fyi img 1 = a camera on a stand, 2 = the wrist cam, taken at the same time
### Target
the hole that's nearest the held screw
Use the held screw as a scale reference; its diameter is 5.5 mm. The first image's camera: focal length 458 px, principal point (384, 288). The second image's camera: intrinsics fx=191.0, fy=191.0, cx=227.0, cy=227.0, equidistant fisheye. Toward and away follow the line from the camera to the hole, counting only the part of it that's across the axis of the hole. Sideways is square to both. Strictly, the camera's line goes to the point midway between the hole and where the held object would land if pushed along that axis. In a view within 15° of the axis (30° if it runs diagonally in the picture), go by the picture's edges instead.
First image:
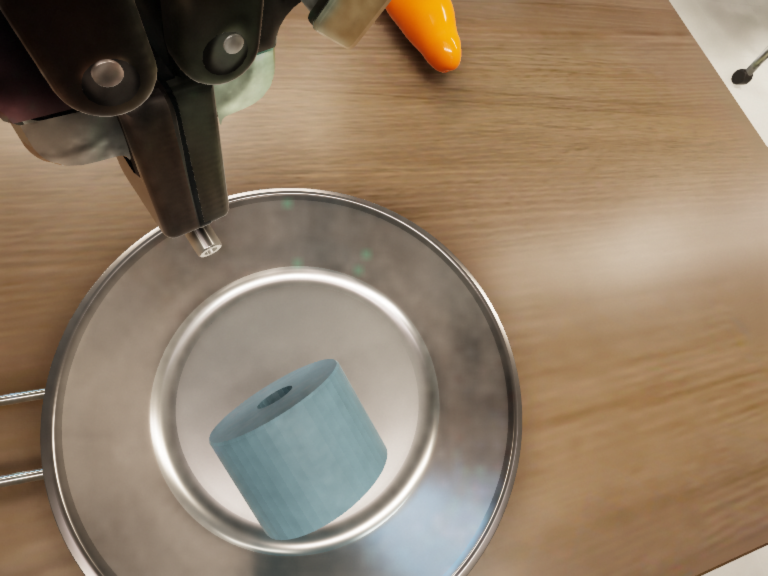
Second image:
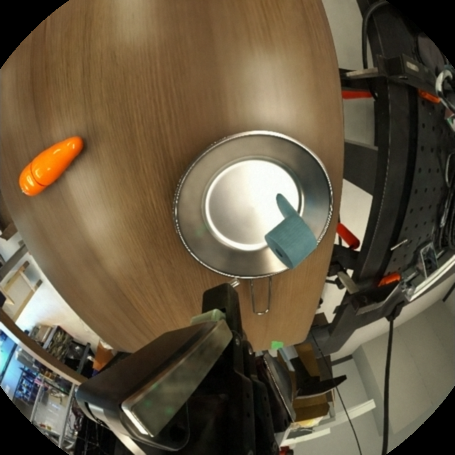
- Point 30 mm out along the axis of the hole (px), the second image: (246, 279)
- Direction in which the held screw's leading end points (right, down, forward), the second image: [0.83, -0.56, -0.06]
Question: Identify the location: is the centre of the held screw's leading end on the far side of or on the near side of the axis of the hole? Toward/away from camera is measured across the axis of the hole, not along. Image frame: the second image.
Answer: Near side
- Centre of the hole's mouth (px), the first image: (274, 396)
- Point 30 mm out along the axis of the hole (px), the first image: (205, 279)
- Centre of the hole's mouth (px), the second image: (278, 252)
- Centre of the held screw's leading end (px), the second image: (237, 280)
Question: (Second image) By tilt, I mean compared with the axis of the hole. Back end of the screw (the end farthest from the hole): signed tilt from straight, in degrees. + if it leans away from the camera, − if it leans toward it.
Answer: 7°
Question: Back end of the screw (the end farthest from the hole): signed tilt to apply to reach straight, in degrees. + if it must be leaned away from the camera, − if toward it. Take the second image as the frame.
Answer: -7°
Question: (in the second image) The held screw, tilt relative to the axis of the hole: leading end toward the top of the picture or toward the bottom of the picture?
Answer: Down
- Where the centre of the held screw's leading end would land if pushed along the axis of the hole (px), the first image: (290, 387)
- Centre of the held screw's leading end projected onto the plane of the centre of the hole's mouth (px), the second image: (276, 249)
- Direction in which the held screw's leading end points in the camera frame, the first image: [0.54, 0.84, -0.01]
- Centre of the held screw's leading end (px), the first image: (211, 251)
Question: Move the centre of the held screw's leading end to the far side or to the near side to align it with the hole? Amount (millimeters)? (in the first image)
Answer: 0 mm
